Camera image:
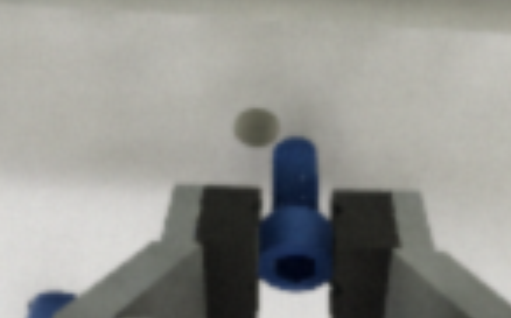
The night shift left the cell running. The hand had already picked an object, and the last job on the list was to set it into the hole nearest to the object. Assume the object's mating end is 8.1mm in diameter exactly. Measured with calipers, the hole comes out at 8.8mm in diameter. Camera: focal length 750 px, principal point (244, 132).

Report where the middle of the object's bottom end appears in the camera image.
(294, 151)

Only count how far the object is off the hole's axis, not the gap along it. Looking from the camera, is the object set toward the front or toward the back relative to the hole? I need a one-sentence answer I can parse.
It is set toward the back.

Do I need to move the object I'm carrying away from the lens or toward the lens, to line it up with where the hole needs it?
I need to move it toward the lens.

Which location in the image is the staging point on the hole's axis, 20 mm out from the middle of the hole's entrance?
(250, 197)

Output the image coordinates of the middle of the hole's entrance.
(256, 128)

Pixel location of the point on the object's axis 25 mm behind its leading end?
(295, 255)

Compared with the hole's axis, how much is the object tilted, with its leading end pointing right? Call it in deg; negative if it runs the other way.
-1

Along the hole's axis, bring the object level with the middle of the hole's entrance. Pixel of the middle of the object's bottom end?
(295, 136)

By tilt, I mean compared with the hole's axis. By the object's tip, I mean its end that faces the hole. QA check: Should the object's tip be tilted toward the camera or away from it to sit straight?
The tip should be tilted 5° away from the camera.

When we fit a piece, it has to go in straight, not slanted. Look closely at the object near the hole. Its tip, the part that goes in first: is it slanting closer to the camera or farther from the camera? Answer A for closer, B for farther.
A

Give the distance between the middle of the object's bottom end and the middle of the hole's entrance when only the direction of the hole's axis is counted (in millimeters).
5 mm

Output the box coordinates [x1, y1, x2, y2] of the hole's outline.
[233, 109, 280, 147]

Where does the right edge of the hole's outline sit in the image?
(280, 129)

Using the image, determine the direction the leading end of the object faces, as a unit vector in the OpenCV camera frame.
[0.05, -0.65, 0.76]
